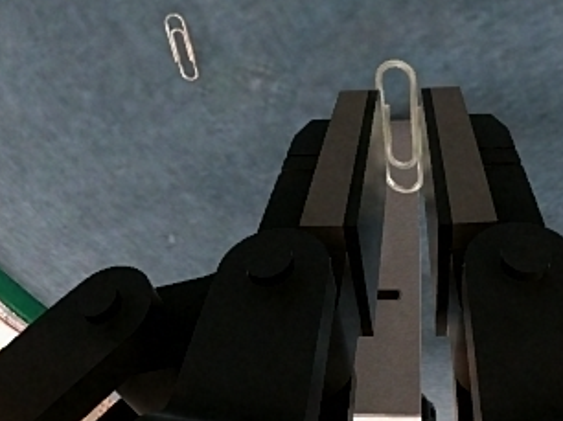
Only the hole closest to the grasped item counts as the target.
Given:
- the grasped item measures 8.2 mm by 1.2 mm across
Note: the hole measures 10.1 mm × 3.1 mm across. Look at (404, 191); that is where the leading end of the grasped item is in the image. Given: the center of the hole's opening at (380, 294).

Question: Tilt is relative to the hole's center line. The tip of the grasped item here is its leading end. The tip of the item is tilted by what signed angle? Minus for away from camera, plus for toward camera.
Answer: +8°

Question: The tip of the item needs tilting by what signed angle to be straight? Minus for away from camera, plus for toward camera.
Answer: -8°

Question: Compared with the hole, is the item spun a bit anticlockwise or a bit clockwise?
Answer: clockwise

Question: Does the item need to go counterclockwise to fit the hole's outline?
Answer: Yes

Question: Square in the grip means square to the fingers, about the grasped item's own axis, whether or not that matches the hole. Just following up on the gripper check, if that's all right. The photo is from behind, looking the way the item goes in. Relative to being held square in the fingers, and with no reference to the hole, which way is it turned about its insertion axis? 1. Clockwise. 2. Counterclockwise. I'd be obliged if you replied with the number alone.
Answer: 1
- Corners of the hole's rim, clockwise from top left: (362, 289), (399, 289), (398, 299), (361, 299)
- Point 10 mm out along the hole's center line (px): (377, 274)
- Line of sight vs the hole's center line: 31 deg
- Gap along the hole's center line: 3.95 cm
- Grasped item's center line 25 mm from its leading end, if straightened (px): (399, 89)
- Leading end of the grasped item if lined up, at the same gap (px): (366, 194)
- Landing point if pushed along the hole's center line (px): (408, 292)
